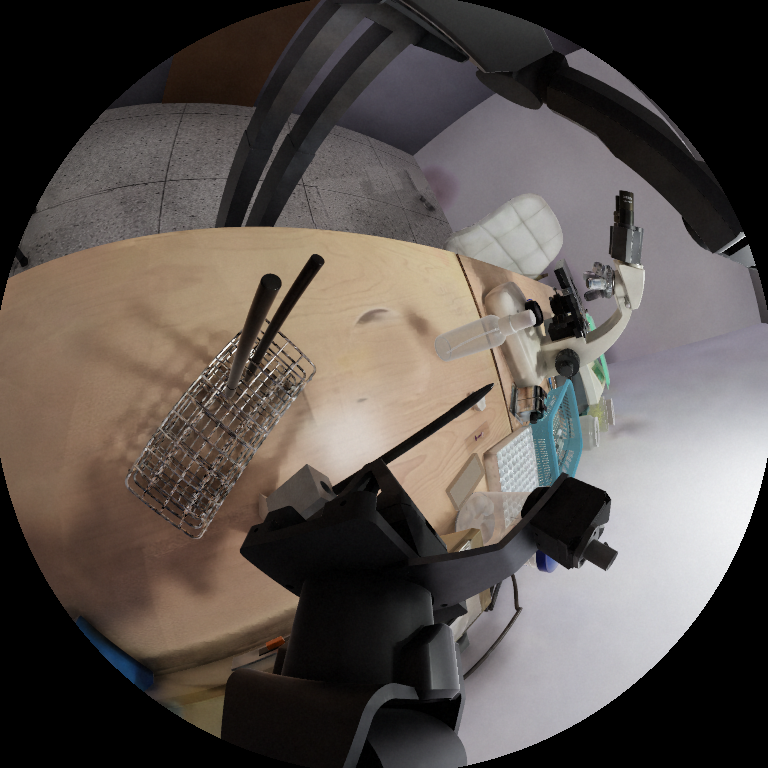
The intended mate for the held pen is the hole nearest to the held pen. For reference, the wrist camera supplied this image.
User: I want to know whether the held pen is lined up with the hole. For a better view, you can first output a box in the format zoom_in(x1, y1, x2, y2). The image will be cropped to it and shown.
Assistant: zoom_in(280, 440, 380, 540)
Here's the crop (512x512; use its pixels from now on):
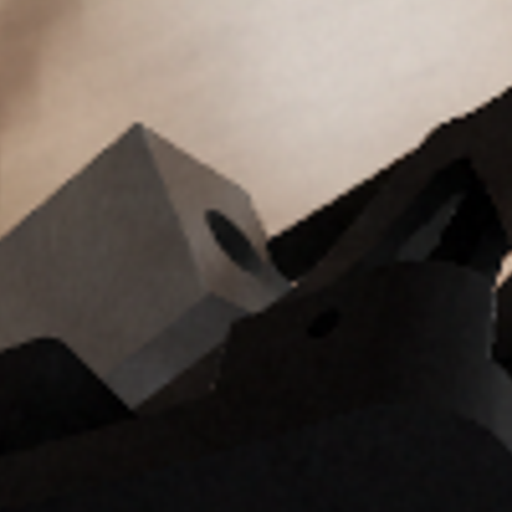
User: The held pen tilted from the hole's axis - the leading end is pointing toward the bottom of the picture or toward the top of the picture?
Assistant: Up
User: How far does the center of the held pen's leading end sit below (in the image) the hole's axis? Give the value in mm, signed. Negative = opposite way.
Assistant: 6.4
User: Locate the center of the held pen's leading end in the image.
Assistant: (279, 263)
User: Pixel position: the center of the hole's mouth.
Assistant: (234, 242)
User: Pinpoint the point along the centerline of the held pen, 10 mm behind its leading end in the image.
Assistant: (335, 229)
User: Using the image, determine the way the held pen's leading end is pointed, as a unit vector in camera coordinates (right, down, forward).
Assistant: [-0.83, 0.55, -0.06]
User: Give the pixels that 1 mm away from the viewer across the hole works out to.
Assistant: 2.3
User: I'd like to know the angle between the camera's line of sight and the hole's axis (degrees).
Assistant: 71 degrees
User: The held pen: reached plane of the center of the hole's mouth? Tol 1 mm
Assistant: Yes
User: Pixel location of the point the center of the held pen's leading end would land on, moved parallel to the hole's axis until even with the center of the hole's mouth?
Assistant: (274, 266)
